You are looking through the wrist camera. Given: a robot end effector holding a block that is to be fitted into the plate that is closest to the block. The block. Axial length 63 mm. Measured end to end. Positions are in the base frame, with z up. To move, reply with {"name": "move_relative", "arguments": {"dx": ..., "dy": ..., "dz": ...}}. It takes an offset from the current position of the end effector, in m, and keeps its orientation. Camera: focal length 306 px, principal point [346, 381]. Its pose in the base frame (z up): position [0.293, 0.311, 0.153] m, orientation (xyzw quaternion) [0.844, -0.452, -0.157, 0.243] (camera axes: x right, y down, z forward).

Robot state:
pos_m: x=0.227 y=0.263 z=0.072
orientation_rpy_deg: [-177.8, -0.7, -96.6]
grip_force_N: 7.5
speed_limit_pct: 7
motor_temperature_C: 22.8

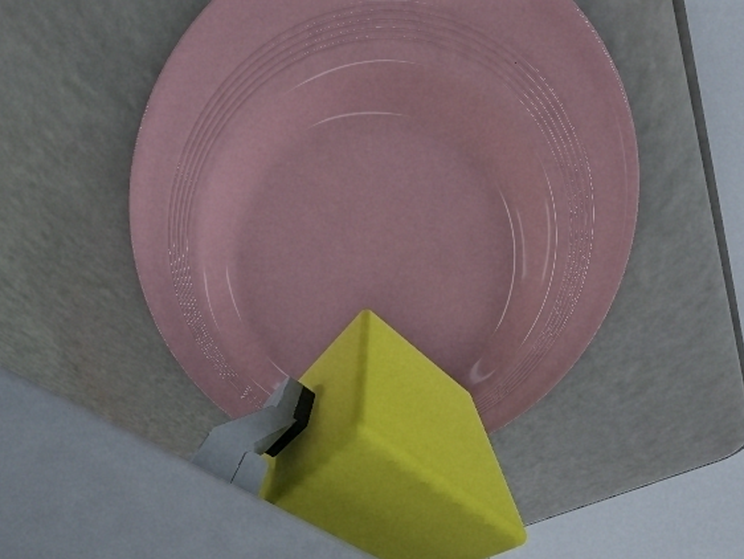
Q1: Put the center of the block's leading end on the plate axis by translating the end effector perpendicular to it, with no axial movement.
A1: {"name": "move_relative", "arguments": {"dx": 0.028, "dy": 0.020, "dz": 0.000}}

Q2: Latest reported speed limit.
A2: 7%
